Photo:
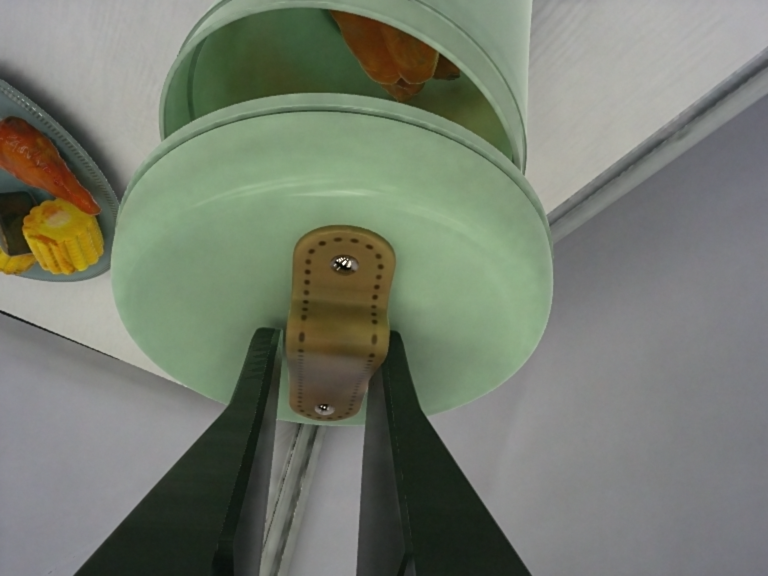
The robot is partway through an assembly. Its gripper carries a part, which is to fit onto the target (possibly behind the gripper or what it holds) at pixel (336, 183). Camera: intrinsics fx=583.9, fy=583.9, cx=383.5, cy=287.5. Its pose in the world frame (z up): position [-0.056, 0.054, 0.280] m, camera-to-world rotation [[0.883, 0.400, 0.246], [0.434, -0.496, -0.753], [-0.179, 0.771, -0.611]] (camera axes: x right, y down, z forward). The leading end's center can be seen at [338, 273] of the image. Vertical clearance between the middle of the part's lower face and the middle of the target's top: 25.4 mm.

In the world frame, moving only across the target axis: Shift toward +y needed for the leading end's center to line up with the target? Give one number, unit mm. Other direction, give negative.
+5.2
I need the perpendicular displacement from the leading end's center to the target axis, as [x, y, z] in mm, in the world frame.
[-9.3, 5.2, 0.0]
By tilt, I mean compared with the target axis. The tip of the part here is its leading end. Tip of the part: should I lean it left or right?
Right.
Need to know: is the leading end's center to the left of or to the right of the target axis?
Right
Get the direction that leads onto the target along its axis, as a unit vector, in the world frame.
[0.00, 0.00, -1.00]
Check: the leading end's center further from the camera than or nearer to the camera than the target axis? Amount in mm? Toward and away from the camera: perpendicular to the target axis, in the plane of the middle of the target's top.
6.8 mm further
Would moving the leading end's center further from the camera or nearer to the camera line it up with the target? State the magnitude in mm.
6.8 mm nearer
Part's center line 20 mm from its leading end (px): [334, 335]
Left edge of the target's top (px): [156, 122]
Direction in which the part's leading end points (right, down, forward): [0.01, -0.79, 0.61]
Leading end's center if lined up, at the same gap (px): [313, 248]
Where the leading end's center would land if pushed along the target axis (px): [358, 208]
